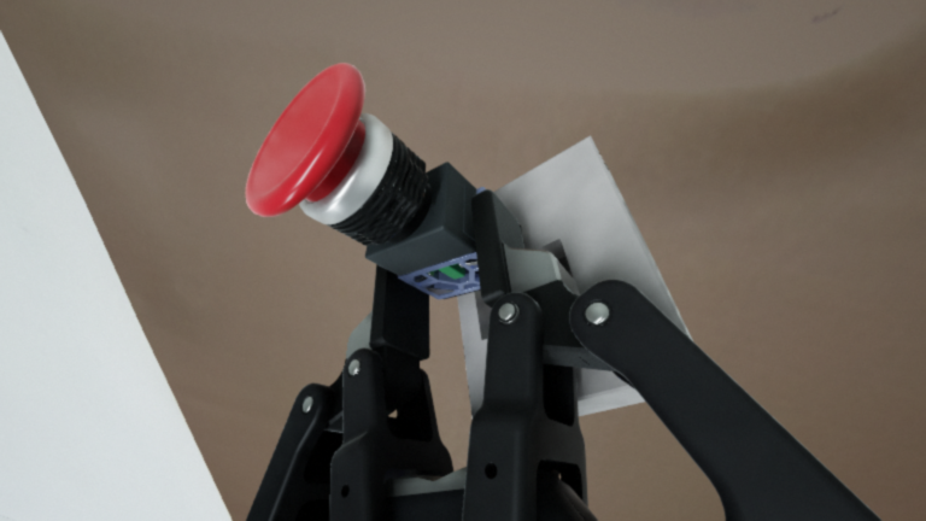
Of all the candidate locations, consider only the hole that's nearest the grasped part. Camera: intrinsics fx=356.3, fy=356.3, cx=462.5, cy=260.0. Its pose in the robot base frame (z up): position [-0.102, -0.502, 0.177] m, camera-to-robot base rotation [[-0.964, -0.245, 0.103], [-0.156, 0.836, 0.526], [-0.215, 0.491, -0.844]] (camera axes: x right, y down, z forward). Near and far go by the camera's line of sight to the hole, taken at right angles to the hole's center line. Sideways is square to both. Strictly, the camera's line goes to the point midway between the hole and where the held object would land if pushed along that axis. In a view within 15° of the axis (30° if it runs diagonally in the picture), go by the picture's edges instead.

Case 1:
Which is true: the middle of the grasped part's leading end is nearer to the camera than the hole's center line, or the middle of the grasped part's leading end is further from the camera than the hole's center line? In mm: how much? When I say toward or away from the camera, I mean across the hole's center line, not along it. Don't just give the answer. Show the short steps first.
Leading end at [481, 264], hole at [520, 290]
Gap along the axis ≈ 1.4 mm
Pushed straight in, it lands at [483, 265]
Its miss has a component of 44.0 px further from the camera
Scale that way ≈ 2.21 px/mm
Offset = 44.0 / 2.21 = 19.9 mm
Answer: further, 19.9 mm
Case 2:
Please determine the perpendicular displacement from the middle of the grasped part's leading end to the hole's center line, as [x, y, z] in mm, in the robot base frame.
[-14.7, -2.5, 13.3]
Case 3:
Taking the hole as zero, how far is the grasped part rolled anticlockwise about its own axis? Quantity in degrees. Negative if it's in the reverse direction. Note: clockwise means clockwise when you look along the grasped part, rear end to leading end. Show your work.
Across its leading end, its midline runs from [481, 291] to [481, 239]
Matched to the hole, that would run from [485, 289] to [477, 241]
So it's rolled about 10° clockwise
Answer: -10
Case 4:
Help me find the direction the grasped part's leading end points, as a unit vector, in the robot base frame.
[-0.59, 0.61, -0.53]
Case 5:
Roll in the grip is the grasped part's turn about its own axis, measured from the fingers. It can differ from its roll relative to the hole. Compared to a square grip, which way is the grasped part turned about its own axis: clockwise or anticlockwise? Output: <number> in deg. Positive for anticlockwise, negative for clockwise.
-9
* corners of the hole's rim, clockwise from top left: [472, 279], [560, 238], [581, 303], [481, 340]
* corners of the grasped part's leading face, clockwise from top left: [446, 251], [522, 225], [525, 280], [443, 300]
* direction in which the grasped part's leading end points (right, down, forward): [0.59, 0.39, 0.71]
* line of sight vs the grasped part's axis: 42°
